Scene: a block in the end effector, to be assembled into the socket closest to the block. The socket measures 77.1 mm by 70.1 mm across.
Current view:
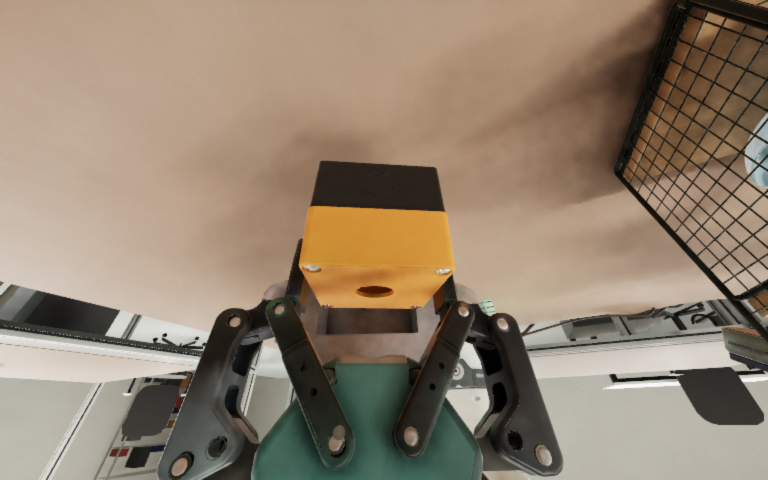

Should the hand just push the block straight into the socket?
No. Tilt the block's back end 4° left and 7° to the far side, pivoting on its leading end. Move the block 5 mm left and 8 mm to the near side. Then guide it straight in.
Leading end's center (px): (372, 266)
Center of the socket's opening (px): (368, 290)
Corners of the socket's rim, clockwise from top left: (326, 255), (410, 253), (418, 332), (315, 334)
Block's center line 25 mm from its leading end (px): (374, 252)
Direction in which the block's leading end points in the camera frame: [-0.08, 0.49, 0.87]
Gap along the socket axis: 24 mm
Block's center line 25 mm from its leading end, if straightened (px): (371, 249)
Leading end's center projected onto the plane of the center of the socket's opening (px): (373, 280)
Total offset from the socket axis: 10 mm
